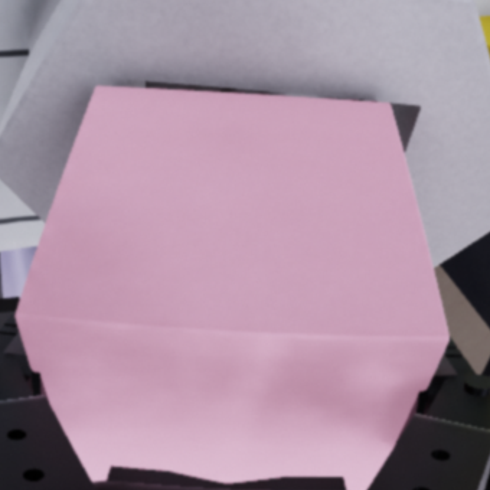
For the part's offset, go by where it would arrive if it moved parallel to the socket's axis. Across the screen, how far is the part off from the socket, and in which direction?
6.5 mm to the left
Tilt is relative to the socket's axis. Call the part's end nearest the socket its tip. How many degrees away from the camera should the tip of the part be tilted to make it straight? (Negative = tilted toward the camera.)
-9°
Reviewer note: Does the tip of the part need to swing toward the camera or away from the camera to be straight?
The tip needs to swing 9° toward the camera.
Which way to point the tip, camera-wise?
Toward the camera.
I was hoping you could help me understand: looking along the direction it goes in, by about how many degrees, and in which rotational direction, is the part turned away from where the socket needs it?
2° counterclockwise
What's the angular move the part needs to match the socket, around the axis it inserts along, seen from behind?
2 degrees clockwise
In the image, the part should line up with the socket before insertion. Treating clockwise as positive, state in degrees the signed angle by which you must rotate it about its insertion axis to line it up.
+2°
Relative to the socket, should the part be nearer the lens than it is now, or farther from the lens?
Farther
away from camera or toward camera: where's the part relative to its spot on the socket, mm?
toward camera, 5.2 mm
